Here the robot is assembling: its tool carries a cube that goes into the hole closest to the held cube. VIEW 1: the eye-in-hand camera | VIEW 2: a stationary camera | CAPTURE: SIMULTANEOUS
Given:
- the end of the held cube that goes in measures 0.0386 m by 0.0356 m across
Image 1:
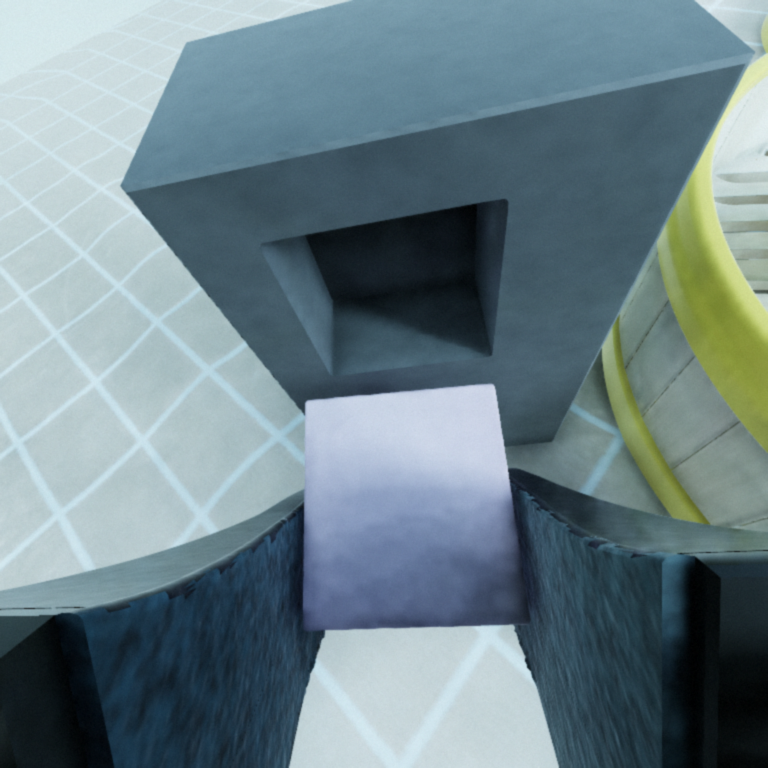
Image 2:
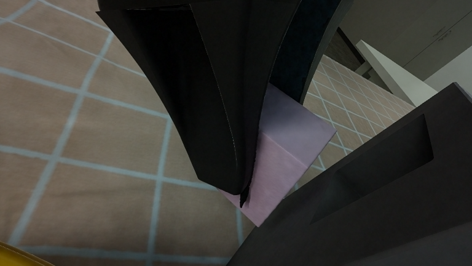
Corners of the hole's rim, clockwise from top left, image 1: (256, 243), (509, 197), (492, 355), (331, 378)
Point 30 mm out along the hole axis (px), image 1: (412, 464)
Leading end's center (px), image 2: (299, 179)
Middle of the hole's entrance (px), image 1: (397, 311)
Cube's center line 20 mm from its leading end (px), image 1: (411, 504)
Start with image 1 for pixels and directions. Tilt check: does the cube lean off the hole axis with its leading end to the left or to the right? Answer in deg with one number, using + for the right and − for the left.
1
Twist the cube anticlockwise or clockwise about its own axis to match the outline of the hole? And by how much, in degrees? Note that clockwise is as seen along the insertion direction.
2 degrees anticlockwise
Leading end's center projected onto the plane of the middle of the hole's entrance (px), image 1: (402, 379)
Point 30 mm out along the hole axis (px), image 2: (303, 104)
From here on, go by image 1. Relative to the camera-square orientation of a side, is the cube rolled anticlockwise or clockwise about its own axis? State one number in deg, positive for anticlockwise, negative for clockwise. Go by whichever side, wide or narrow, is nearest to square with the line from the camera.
3
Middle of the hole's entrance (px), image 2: (367, 167)
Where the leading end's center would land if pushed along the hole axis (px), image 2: (316, 196)
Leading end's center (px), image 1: (405, 414)
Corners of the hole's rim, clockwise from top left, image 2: (334, 172), (424, 112), (434, 159), (308, 225)
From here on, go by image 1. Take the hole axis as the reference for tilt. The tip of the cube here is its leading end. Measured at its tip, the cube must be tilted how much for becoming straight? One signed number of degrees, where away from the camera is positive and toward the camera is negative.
+10°
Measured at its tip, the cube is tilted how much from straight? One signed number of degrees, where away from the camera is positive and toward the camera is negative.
-10°
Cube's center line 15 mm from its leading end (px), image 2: (271, 155)
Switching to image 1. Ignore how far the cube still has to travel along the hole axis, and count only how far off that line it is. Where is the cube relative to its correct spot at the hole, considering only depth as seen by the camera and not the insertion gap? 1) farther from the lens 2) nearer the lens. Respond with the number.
1
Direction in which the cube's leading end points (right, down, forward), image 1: [-0.05, -0.94, 0.34]
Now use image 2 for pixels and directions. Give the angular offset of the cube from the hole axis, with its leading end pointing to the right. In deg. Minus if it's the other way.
8
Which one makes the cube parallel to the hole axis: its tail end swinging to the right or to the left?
Right
